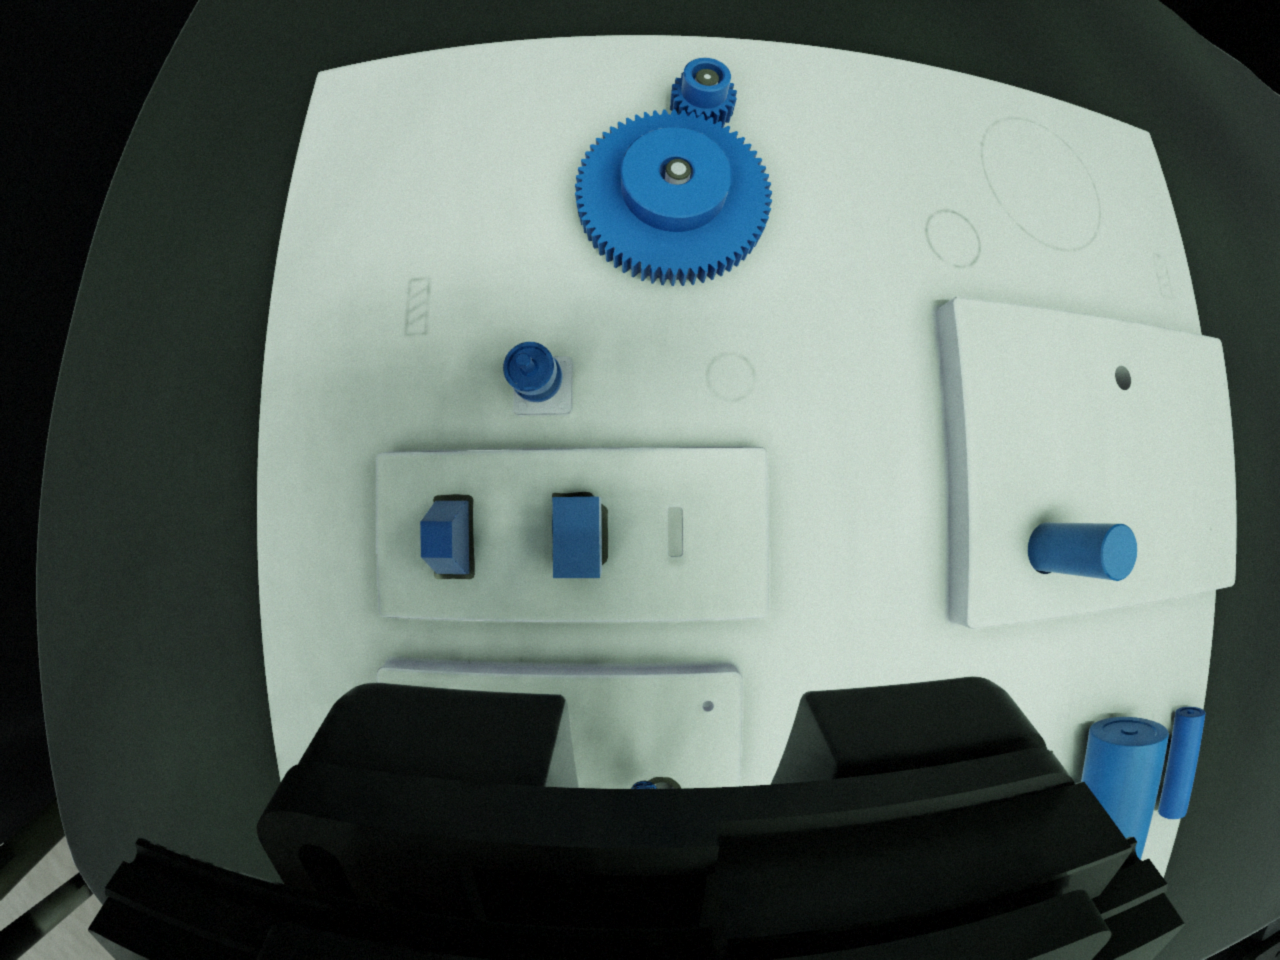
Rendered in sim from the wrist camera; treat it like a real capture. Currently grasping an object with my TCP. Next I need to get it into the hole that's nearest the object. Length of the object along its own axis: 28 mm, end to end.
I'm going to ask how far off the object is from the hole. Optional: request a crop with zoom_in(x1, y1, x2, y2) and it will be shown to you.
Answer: zoom_in(570, 720, 700, 850)
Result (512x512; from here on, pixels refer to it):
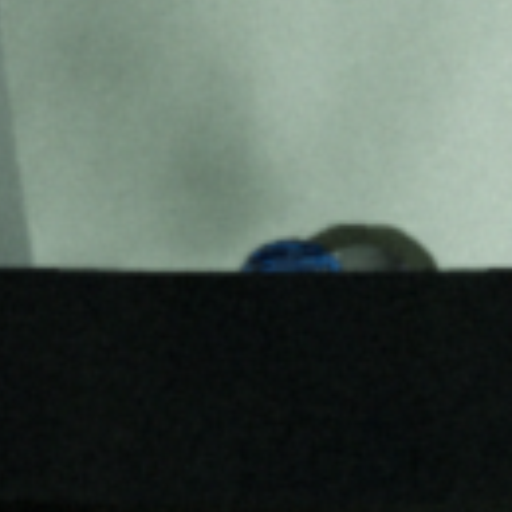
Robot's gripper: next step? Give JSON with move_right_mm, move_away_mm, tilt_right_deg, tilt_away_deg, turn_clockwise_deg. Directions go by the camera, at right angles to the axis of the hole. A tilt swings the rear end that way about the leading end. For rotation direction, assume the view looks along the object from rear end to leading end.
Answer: {"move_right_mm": 5.2, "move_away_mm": 5.3, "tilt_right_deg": -1, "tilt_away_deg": 12, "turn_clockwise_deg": 0}
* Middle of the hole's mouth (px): (360, 295)
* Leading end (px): (290, 289)
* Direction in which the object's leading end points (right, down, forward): [-0.01, 0.26, 0.97]
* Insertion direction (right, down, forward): [-0.01, 0.05, 1.00]
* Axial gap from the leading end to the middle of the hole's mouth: 8.8 mm
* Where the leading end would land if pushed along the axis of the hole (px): (288, 240)
